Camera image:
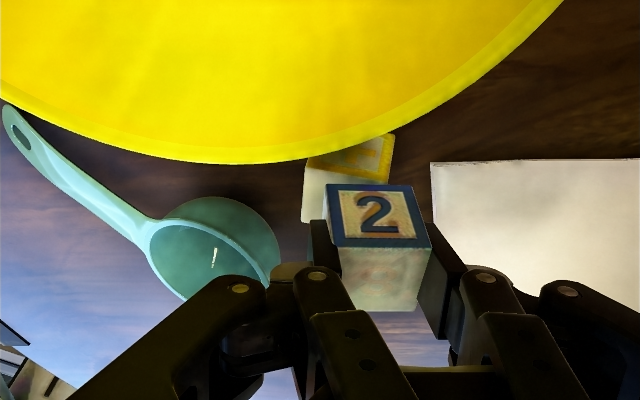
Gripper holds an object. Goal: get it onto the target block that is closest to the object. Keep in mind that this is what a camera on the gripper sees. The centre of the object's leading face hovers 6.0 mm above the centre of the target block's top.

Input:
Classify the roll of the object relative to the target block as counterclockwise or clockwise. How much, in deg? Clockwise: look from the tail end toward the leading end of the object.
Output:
Counterclockwise, 1 deg
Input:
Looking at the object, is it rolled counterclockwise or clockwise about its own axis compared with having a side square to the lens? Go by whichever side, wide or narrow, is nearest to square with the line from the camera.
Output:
Clockwise
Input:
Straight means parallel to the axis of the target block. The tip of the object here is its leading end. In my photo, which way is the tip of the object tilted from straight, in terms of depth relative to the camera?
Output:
Away from the camera
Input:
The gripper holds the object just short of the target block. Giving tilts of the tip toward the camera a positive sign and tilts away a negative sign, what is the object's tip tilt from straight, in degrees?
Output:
-6°
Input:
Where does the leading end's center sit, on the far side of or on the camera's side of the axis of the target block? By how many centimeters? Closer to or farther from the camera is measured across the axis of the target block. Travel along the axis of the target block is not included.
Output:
Camera's side, 0.2 cm
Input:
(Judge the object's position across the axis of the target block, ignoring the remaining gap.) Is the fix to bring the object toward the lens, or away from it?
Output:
Away from the lens, 2 mm.
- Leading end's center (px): (363, 216)
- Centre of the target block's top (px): (341, 203)
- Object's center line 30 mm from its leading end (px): (375, 281)
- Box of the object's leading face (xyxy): [319, 182, 412, 246]
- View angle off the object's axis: 43 deg
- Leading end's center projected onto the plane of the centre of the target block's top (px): (365, 204)
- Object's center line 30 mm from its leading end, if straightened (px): (351, 284)
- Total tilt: 15 deg
